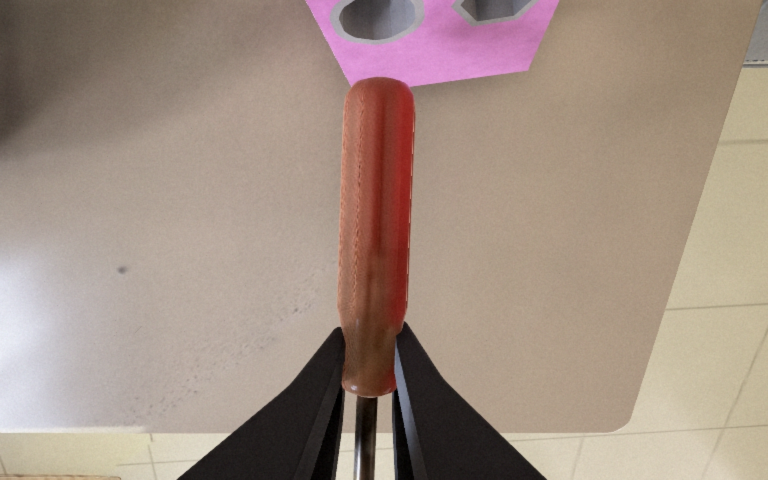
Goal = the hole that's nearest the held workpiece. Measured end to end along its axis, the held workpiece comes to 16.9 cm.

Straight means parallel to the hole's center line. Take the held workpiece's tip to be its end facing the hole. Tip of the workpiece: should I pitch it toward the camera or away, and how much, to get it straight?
Away, 5.5°

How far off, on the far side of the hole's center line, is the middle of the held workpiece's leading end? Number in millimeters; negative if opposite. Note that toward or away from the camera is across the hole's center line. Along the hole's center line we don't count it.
-0.2

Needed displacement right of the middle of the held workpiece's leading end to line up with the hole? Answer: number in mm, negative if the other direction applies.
0.3

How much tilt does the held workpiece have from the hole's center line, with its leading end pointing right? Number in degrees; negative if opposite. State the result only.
6.8

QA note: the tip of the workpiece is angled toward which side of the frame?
Right

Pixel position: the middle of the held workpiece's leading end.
[381, 80]

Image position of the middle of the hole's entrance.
[377, 18]

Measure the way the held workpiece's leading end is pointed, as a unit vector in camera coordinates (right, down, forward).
[0.04, -1.00, -0.04]

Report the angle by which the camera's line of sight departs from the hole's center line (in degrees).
57.8°

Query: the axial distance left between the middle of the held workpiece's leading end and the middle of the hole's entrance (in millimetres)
16.0 mm

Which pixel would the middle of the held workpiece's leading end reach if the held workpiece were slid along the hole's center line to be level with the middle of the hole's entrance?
[376, 18]
